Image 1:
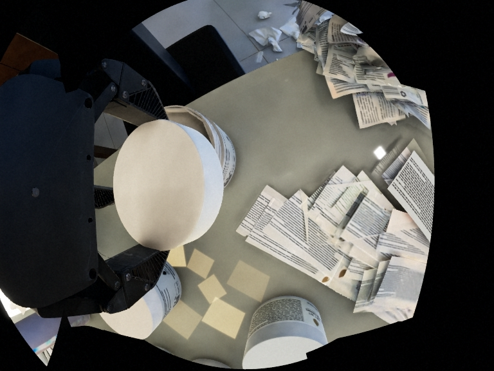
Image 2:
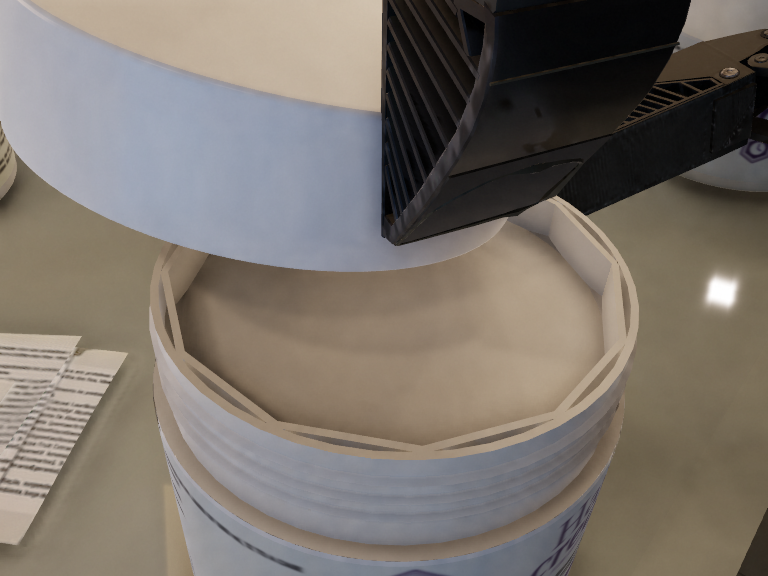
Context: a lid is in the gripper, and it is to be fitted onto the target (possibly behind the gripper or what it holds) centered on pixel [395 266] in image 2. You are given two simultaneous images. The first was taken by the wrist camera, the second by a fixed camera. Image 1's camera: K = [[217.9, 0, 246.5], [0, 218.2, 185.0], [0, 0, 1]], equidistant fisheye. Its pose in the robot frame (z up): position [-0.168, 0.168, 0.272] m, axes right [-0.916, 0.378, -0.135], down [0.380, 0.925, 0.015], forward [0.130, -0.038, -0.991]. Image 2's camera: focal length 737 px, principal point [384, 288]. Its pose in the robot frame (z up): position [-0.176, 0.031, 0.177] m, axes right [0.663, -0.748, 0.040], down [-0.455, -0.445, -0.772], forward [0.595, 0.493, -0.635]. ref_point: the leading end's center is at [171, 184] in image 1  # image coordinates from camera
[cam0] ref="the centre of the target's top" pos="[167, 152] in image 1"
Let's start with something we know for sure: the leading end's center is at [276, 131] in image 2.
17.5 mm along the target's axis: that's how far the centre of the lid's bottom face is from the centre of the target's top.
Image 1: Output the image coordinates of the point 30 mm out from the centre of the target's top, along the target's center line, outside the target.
[150, 148]
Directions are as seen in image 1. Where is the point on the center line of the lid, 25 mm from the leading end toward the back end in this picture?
[150, 185]
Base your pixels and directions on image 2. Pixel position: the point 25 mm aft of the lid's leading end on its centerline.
[297, 8]
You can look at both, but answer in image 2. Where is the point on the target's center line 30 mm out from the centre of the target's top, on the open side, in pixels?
[404, 130]
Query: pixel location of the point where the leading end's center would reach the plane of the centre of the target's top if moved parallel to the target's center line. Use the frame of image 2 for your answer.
[280, 203]
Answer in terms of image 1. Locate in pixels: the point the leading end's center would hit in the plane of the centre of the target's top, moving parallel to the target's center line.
[179, 184]
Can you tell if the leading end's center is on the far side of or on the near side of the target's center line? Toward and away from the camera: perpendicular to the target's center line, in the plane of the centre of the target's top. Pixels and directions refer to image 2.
Far side
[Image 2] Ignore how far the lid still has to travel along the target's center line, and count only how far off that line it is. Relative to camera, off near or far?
Far
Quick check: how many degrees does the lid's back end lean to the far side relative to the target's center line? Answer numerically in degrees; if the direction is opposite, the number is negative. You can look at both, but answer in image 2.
+5.2
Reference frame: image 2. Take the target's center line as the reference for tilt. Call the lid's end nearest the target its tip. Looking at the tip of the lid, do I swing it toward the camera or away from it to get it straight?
Away
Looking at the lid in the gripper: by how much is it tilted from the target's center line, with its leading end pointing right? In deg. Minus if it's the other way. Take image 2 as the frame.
-11.8
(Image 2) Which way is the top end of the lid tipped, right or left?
It's tipped right.
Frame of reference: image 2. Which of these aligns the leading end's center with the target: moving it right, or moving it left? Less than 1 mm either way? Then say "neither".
Right
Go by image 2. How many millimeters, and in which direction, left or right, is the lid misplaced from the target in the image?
24 mm, left
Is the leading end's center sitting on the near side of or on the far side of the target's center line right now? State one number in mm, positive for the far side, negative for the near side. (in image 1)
-17
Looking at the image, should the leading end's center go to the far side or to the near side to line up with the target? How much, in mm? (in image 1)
Far side, 17 mm
